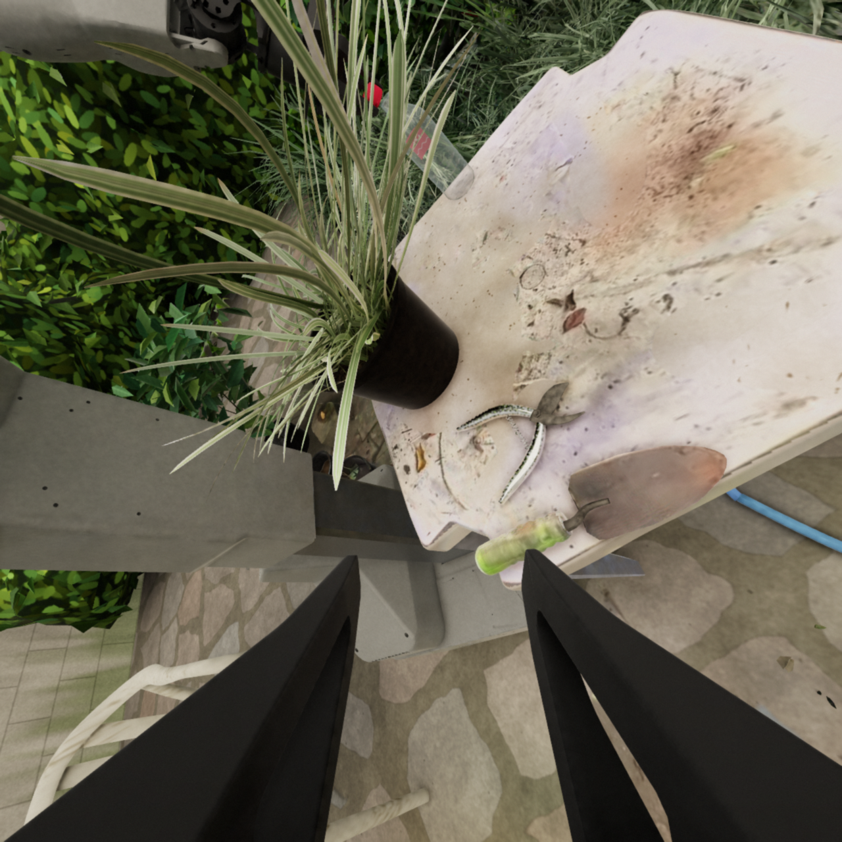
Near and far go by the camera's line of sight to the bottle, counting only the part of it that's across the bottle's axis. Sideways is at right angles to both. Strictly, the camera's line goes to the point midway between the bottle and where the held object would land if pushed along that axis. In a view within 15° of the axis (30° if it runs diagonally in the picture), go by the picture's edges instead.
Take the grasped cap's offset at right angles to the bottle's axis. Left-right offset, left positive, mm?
11 mm
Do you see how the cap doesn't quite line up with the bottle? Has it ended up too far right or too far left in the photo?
It's ended up too far left.
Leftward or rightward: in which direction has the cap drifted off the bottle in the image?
Leftward
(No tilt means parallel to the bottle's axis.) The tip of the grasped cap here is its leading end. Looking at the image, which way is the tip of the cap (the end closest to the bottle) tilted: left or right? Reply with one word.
right
